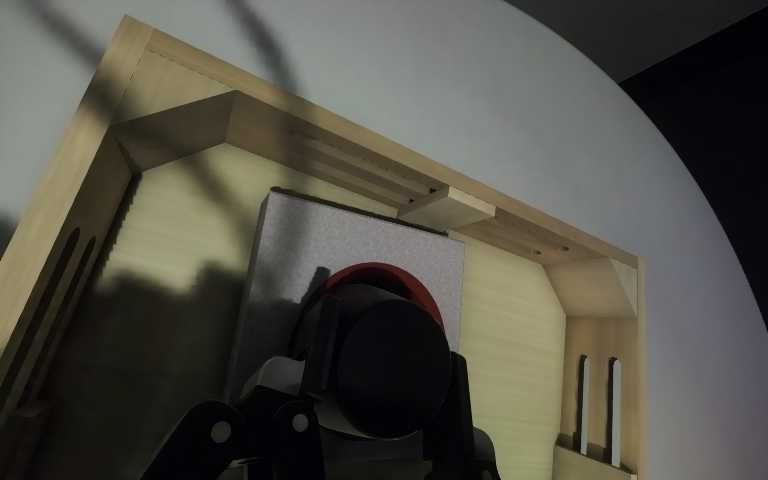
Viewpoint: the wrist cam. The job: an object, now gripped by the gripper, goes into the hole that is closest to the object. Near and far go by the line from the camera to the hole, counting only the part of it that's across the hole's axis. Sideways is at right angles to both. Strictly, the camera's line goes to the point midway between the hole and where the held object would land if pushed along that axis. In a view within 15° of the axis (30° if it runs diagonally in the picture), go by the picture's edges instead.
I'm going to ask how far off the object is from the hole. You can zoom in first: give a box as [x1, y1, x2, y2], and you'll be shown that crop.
[170, 180, 470, 480]
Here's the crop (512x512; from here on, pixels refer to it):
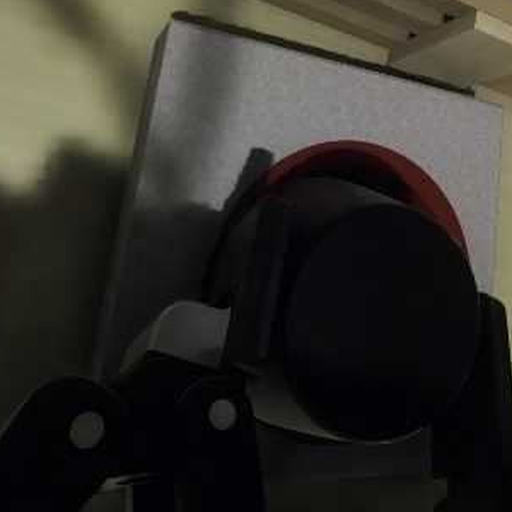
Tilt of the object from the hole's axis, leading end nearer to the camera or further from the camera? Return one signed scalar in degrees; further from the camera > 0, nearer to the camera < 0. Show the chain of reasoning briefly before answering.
Leading end at (318, 297)
30 mm back along its center line: (372, 314)
If it were straight, that would be at (374, 314)
The difference has a component of 1.6 px nearer to the camera
At about 4.03 px/mm, that's 1.6 / 4.03 = 0.4 mm
Its rear end leans asin(0.4 / 30) = 1° that way, so its leading end points further from the camera
Answer: 1
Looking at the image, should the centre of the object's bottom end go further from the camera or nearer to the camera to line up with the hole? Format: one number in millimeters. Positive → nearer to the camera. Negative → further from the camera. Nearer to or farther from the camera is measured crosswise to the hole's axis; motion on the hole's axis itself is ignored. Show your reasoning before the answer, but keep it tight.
Leading end at (318, 297), hole at (352, 286)
Gap along the axis ≈ 1.8 mm
Pushed straight in, it lands at (315, 296)
Its miss has a component of 33.2 px nearer to the camera
Scale that way ≈ 3.38 px/mm
Offset = 33.2 / 3.38 = 9.8 mm
Answer: -9.8
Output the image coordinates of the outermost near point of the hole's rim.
(238, 255)
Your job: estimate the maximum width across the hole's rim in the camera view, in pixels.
257 px
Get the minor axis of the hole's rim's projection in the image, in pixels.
219 px
